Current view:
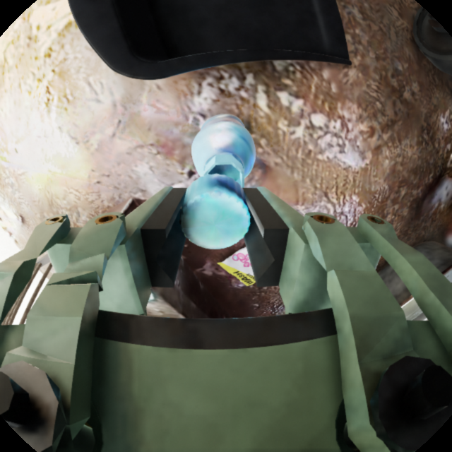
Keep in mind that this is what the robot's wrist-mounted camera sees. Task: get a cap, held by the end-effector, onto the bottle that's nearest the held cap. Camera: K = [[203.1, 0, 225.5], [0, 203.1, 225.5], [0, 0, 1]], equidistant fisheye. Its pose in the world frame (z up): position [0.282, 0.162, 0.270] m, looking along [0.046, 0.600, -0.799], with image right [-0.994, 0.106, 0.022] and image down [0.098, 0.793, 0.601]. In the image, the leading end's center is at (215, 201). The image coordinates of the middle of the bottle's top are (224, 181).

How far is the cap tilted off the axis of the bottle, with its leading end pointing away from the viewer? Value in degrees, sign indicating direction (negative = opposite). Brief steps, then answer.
If it were straight, the cap would be seen about 30° from end-on
It's seen about 30° from end-on
Its rear end leans 30 - 30 = 0°
=> 0

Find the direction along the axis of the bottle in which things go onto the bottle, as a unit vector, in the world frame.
[0.00, 0.00, -1.00]

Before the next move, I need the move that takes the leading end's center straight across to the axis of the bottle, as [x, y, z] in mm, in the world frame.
[-5.1, 0.5, 0.0]

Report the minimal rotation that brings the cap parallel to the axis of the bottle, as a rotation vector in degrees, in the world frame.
[0, 1, 0]

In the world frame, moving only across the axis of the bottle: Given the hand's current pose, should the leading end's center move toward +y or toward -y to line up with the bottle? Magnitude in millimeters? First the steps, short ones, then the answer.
Move to the right ≈ 5.2 mm, along [-0.99, 0.12, 0.00]
Move away from the viewer ≈ -0.1 mm, along [0.12, 0.99, 0.00]
y: 5.2 × 0.12 + -0.1 × 0.99 = 0.5 mm
=> +y, 0.5 mm

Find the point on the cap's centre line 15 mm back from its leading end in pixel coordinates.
(215, 218)

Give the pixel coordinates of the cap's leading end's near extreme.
(214, 172)

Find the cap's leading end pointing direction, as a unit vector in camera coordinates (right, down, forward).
[-0.05, -0.60, 0.80]

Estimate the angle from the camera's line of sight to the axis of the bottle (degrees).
24°

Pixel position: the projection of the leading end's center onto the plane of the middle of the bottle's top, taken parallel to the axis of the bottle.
(216, 181)
